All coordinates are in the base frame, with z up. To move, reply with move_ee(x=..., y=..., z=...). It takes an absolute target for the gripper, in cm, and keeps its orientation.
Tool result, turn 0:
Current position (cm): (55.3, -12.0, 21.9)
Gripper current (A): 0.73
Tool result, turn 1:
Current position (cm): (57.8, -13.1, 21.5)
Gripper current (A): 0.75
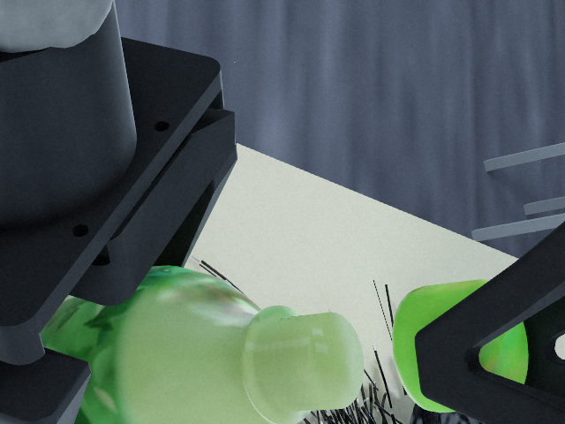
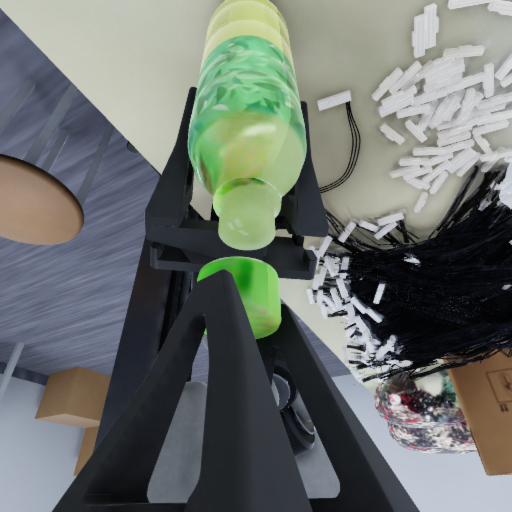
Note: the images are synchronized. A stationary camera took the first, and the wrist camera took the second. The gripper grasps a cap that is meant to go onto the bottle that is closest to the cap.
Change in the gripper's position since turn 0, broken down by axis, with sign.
(2.5, -1.1, -0.4)
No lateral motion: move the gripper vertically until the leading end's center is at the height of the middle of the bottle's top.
move_ee(x=57.8, y=-13.1, z=19.0)
